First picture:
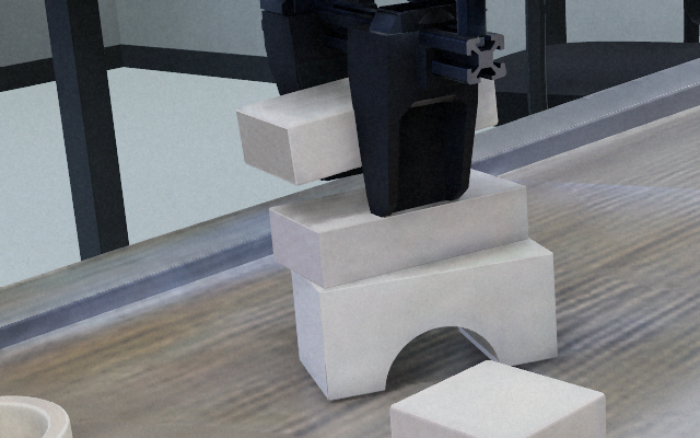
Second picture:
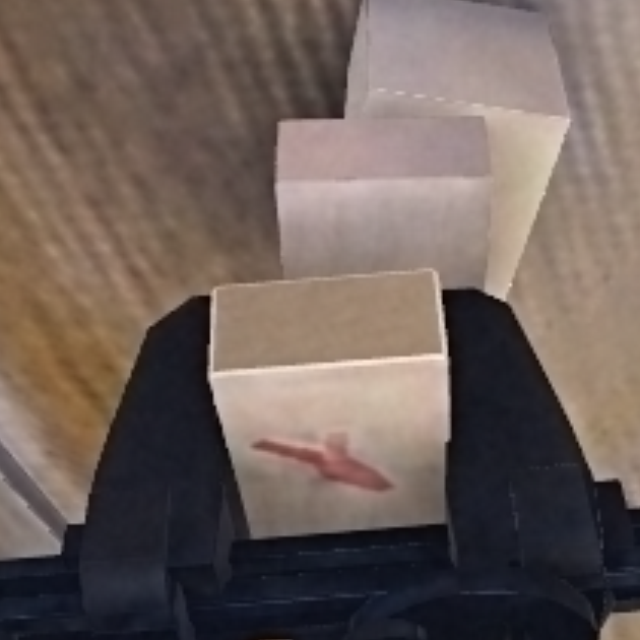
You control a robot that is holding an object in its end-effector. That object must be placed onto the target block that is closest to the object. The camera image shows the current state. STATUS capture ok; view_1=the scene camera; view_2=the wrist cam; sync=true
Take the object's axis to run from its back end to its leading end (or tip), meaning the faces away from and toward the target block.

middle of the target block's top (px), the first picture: (397, 196)
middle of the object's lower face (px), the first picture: (372, 144)
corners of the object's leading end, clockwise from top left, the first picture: (243, 164), (437, 107), (500, 124), (297, 187)
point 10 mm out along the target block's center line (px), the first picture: (395, 158)
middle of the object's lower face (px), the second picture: (343, 418)
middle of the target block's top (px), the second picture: (385, 340)
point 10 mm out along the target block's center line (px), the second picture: (387, 388)
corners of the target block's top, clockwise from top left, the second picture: (271, 180), (496, 175), (475, 464), (299, 469)
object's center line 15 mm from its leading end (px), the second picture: (347, 505)
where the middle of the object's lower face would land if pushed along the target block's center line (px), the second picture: (343, 354)
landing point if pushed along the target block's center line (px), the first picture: (376, 193)
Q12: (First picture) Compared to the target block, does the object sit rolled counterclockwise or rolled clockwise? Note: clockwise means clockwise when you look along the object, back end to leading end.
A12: counterclockwise
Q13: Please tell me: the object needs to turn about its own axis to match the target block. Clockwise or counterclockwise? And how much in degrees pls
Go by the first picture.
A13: clockwise, 3°
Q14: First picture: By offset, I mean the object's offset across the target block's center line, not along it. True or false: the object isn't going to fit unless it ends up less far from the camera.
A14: True
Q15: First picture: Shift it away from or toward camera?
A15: Toward
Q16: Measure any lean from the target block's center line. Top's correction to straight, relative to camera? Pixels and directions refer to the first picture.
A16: 4° away from the camera.
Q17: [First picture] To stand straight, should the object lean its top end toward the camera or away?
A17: away
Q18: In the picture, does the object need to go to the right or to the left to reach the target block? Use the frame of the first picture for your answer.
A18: It needs to go to the right.
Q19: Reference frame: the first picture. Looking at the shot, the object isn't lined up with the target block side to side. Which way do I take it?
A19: Right
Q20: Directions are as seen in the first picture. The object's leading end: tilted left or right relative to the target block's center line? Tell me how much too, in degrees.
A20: right, 3°
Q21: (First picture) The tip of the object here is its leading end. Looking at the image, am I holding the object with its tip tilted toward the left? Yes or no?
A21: No
